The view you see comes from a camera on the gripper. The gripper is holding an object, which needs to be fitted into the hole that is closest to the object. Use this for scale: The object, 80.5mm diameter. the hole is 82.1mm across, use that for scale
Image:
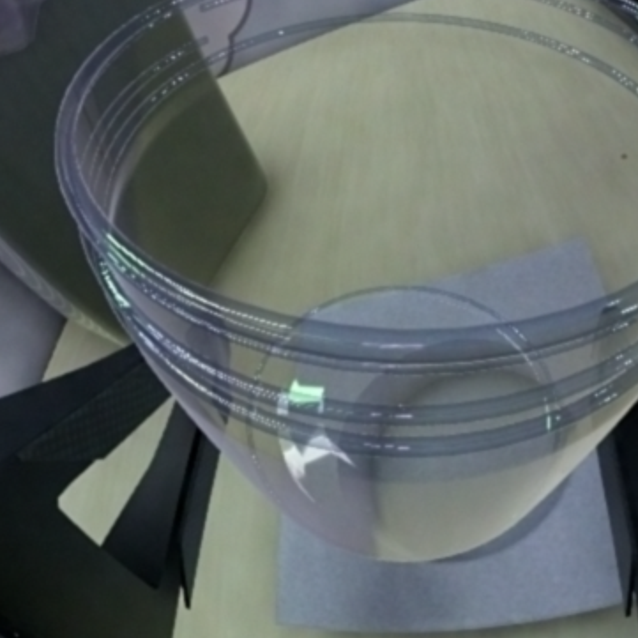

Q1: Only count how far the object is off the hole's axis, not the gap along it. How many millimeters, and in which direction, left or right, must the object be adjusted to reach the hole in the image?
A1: 1 mm, left
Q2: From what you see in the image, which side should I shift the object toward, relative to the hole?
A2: The left
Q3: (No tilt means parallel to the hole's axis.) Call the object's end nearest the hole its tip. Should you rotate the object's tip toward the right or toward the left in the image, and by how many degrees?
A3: Toward the right, 22°
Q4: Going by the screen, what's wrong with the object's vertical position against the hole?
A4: It's low
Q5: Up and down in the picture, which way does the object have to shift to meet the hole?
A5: Up
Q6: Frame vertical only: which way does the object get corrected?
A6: Toward the top
